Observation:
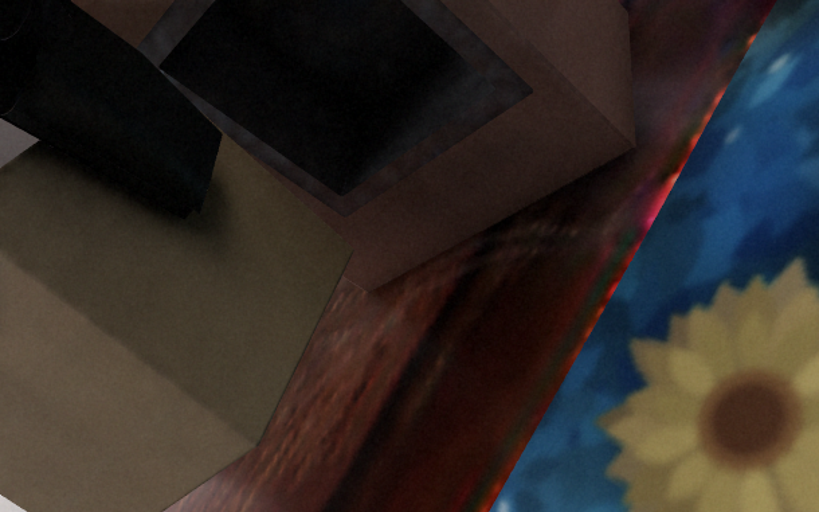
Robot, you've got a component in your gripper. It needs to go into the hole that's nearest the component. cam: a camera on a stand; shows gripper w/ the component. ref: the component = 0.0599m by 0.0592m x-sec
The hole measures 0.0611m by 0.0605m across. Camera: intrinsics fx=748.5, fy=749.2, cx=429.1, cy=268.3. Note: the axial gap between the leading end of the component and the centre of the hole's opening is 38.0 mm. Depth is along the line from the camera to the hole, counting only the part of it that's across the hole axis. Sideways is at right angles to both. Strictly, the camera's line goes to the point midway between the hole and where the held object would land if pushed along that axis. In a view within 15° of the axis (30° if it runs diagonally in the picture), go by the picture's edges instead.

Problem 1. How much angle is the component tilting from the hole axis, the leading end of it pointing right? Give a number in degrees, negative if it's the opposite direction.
10
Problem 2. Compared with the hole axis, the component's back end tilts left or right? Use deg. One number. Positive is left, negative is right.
10
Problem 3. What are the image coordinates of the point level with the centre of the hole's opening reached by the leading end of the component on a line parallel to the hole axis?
(232, 127)
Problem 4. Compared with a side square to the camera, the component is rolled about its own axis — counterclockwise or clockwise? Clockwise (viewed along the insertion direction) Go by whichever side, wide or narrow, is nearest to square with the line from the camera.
clockwise
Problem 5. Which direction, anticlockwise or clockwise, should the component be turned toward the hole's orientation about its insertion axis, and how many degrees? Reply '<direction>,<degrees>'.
clockwise,2
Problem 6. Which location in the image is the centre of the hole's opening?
(323, 78)
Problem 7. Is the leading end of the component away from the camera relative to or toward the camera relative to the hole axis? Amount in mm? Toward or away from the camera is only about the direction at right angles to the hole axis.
away, 28.9 mm
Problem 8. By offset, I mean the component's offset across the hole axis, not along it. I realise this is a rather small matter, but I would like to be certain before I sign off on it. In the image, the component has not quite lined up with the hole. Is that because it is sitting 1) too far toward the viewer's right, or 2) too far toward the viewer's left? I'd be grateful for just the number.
2
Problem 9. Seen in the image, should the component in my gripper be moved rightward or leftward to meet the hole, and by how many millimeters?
Rightward, 16.8 mm
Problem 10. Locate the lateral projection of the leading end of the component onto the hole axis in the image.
(286, 188)
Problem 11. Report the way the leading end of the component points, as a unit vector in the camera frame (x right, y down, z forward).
[0.18, -0.56, 0.80]
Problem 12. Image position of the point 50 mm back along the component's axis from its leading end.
(67, 375)
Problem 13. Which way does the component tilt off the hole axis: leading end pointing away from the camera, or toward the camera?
away
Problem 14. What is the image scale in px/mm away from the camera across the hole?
3.1
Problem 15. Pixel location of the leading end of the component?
(187, 233)
